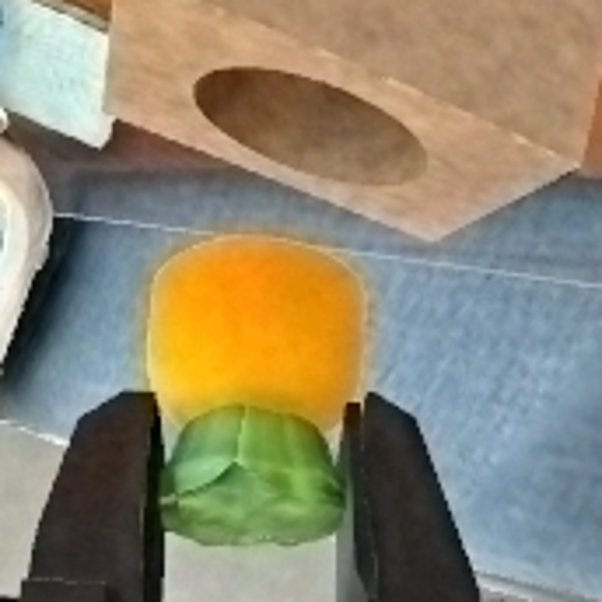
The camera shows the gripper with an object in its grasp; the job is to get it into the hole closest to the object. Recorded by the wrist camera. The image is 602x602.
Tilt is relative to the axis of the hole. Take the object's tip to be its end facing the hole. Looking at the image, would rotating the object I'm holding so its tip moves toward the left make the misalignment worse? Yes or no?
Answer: Yes
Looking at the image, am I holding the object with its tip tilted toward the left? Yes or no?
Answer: Yes
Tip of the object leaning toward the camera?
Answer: No
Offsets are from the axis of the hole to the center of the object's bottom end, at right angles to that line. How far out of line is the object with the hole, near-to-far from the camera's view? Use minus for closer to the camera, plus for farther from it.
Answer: +12.7 mm
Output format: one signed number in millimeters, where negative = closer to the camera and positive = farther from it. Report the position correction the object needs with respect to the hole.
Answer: -12.7
